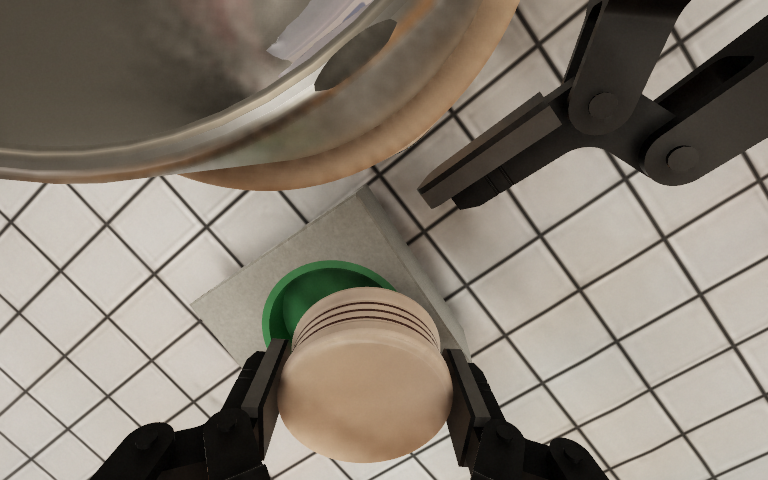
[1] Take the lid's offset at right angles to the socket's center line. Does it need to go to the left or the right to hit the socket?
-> left

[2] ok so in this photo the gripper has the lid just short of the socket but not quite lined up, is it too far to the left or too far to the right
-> too far to the right

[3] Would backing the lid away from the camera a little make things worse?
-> No

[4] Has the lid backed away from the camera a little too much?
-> No

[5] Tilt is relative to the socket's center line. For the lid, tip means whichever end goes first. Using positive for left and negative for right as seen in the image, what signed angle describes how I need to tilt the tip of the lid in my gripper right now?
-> -9°

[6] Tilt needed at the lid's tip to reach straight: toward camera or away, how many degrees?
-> Away, 6°

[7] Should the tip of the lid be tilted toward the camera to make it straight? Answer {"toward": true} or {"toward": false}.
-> {"toward": false}

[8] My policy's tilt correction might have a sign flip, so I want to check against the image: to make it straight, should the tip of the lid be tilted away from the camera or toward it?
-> The tip should be tilted away from the camera.
